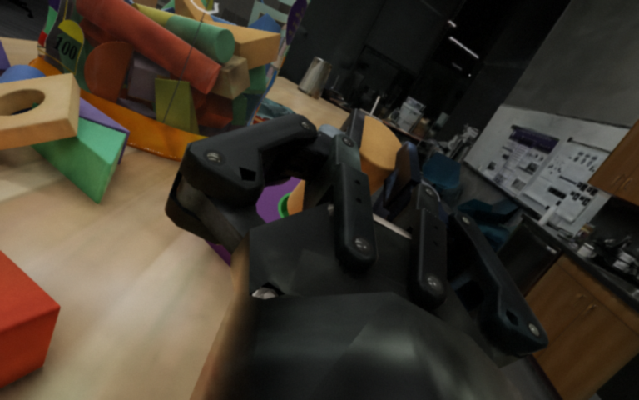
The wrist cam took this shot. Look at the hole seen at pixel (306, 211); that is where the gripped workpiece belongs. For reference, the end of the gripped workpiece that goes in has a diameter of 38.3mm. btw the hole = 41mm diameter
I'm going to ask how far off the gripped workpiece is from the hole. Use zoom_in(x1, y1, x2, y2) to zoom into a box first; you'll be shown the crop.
zoom_in(190, 40, 490, 340)
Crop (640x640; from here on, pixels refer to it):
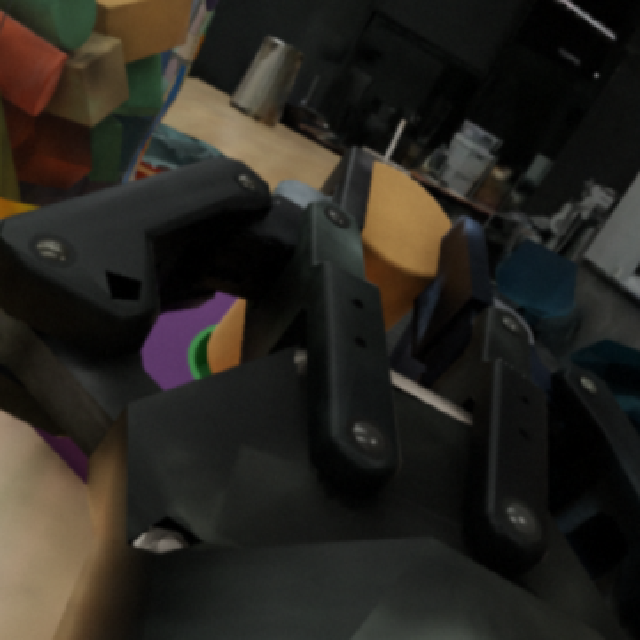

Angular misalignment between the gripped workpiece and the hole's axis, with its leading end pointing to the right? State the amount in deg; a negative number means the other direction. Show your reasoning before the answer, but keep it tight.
Leading end at [260, 367]
50 mm back along its center line: [343, 274]
If it were straight, that would be at [304, 243]
The difference has a component of 47.3 px to the right
At about 3.62 px/mm, that's 47.3 / 3.62 = 13.1 mm
Its rear end leans asin(13.1 / 50) = 15° that way, so its leading end points to the left
=> -15

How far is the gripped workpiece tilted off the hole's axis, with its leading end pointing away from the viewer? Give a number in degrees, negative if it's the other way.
6

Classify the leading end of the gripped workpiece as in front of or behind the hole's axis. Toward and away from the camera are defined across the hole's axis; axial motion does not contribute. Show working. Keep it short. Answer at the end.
Leading end at [260, 367], hole at [249, 365]
Gap along the axis ≈ 24.7 mm
Pushed straight in, it lands at [242, 417]
Its miss has a component of 51.5 px toward the viewer
Scale that way ≈ 2.0 px/mm
Offset = 51.5 / 2.0 = 25.8 mm
=> In front
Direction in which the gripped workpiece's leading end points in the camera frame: [-0.48, 0.53, 0.70]
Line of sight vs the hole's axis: 47°
